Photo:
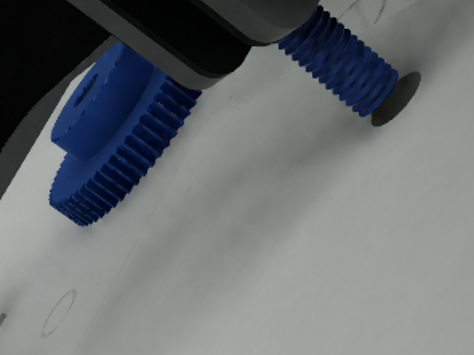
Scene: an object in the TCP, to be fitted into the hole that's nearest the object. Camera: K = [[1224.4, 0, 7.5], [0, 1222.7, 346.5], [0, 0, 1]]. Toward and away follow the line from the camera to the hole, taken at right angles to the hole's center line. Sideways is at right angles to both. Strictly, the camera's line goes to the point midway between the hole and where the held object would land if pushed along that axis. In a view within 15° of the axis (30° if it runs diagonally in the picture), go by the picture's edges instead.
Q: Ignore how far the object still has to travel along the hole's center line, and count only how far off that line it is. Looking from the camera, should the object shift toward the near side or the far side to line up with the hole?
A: Near side
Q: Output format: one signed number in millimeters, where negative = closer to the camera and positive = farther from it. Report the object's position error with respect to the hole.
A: 2
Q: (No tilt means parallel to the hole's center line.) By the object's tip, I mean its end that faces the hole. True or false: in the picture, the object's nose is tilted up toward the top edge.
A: False
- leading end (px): [378, 94]
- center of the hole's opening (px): [395, 98]
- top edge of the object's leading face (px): [399, 71]
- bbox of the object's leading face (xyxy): [357, 71, 400, 117]
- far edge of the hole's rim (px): [386, 91]
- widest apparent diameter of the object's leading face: 60 px
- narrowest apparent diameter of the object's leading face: 17 px
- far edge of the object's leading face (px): [372, 89]
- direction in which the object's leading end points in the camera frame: [0.79, 0.58, 0.21]
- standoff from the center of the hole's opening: 2 mm
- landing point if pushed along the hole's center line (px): [386, 100]
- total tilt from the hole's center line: 3°
